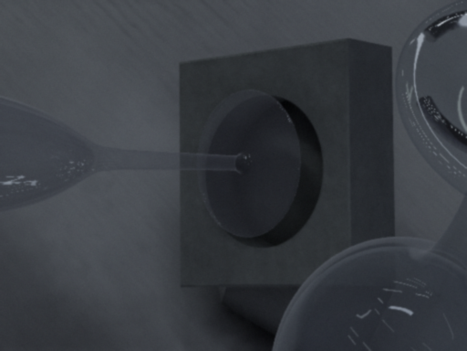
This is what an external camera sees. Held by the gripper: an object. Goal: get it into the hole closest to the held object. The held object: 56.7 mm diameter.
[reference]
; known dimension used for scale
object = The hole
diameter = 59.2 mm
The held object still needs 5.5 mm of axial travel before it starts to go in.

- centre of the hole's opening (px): [262, 171]
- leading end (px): [248, 163]
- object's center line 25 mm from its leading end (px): [200, 162]
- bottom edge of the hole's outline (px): [255, 247]
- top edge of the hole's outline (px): [268, 95]
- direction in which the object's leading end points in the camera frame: [0.72, 0.02, 0.69]
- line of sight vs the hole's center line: 40 degrees
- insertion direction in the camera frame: [0.65, 0.05, 0.75]
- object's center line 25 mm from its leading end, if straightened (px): [205, 159]
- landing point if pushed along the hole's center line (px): [257, 164]
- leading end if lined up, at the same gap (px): [253, 170]
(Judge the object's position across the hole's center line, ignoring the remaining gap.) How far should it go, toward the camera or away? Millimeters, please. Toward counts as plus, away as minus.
+2.6 mm
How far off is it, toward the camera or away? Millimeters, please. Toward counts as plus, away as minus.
-2.6 mm
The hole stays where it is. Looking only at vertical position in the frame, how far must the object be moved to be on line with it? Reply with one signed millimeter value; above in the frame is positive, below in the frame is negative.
-2.6 mm
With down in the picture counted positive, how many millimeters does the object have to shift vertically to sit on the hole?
2.6 mm
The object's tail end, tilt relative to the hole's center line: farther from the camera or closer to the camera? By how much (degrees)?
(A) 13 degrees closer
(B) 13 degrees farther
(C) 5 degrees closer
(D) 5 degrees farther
D
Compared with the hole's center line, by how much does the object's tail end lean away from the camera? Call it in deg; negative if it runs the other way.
5
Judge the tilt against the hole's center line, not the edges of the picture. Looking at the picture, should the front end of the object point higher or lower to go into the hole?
lower
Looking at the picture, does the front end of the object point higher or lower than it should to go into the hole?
higher
